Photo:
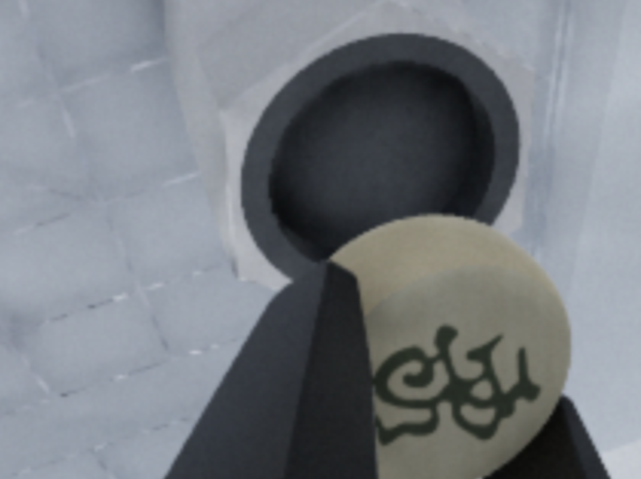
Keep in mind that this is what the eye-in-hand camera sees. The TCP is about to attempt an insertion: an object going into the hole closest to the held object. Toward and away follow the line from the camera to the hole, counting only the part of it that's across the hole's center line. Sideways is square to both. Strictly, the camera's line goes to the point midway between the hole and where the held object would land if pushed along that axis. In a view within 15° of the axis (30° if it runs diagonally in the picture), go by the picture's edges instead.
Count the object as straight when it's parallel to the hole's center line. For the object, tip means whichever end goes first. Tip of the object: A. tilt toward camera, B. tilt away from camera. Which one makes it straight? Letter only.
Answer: A

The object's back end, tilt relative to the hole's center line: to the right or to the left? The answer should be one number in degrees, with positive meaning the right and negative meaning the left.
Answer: +3.9
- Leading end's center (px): (408, 333)
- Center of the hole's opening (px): (386, 173)
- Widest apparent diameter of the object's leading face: 269 px
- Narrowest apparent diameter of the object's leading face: 208 px
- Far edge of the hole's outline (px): (434, 252)
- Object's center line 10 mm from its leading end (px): (439, 375)
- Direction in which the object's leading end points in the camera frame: [-0.43, -0.49, 0.76]
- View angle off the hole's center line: 33.2°
